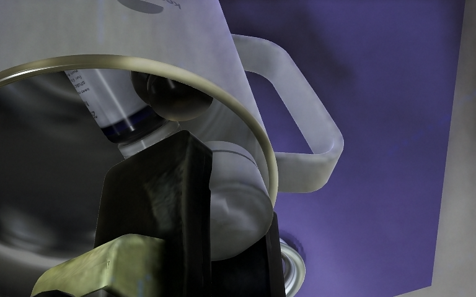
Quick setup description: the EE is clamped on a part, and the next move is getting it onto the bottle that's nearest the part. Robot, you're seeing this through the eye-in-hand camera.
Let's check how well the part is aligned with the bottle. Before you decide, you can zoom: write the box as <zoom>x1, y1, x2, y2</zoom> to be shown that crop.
<zoom>60, 0, 340, 280</zoom>
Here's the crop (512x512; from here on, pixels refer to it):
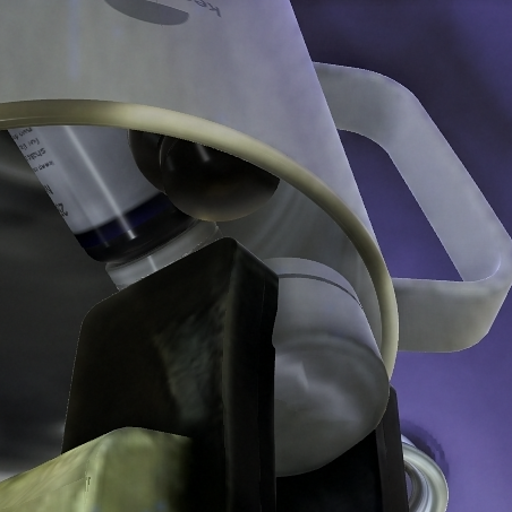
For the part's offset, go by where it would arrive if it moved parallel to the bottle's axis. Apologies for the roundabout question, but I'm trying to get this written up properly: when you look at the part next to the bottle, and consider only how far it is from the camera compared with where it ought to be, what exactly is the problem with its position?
It's too far from the camera
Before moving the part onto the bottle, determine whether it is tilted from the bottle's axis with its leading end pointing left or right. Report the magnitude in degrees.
Left, 3 degrees
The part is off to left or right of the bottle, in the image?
Right
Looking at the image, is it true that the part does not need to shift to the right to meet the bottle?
Yes
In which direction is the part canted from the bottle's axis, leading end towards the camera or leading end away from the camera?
Away
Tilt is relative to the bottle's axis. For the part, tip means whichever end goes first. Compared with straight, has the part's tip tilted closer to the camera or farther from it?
Farther from the camera.
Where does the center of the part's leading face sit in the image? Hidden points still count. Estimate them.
(270, 329)
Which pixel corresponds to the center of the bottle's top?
(222, 175)
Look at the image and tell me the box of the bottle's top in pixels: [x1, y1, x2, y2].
[162, 125, 281, 222]
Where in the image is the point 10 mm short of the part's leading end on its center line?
(289, 390)
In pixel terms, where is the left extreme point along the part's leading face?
(178, 352)
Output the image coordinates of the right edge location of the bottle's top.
(281, 163)
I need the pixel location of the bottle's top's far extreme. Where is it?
(232, 220)
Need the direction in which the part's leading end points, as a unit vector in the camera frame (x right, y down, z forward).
[-0.25, -0.61, 0.75]
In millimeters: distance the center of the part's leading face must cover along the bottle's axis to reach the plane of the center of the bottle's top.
28.4 mm
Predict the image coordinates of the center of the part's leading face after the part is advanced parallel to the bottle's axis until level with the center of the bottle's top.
(238, 182)
